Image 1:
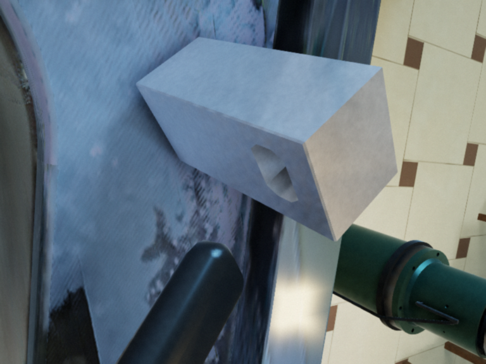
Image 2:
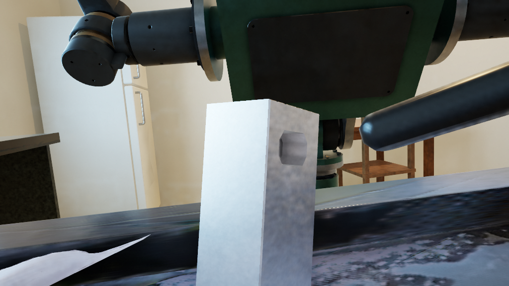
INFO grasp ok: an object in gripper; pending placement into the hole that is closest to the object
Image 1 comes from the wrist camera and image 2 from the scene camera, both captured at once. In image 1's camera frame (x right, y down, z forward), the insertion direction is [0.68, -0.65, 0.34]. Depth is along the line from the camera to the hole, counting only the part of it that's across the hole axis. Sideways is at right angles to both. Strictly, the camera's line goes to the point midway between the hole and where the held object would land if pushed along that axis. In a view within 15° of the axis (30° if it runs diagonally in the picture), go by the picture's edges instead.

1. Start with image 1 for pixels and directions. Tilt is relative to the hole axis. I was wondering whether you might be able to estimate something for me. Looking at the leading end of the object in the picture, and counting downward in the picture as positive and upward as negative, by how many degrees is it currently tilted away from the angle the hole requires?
-12.3°
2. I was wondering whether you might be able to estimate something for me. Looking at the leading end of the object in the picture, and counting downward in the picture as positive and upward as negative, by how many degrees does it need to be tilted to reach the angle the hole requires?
+12.3°
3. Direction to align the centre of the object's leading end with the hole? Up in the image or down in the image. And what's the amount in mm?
5.5 mm up
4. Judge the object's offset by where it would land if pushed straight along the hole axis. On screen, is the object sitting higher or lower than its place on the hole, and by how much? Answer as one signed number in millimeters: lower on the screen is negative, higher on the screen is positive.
-5.5 mm
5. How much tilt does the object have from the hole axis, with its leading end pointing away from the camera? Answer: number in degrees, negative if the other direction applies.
15.4
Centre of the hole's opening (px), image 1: (274, 174)
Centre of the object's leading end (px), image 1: (225, 254)
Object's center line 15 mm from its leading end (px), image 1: (193, 307)
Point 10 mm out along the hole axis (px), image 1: (248, 199)
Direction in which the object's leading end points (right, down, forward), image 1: [0.44, -0.69, 0.58]
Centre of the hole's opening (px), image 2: (293, 148)
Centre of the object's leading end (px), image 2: (365, 137)
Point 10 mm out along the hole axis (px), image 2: (319, 149)
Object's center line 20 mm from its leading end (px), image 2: (434, 114)
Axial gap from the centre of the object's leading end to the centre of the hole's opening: 24.2 mm
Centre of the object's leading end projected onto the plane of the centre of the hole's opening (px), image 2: (299, 136)
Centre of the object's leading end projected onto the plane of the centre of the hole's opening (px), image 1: (290, 188)
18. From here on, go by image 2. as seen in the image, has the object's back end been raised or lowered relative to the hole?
it's been raised.
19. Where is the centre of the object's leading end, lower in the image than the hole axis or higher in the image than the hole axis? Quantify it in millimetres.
4.3 mm higher
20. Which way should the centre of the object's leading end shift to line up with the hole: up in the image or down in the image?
Down
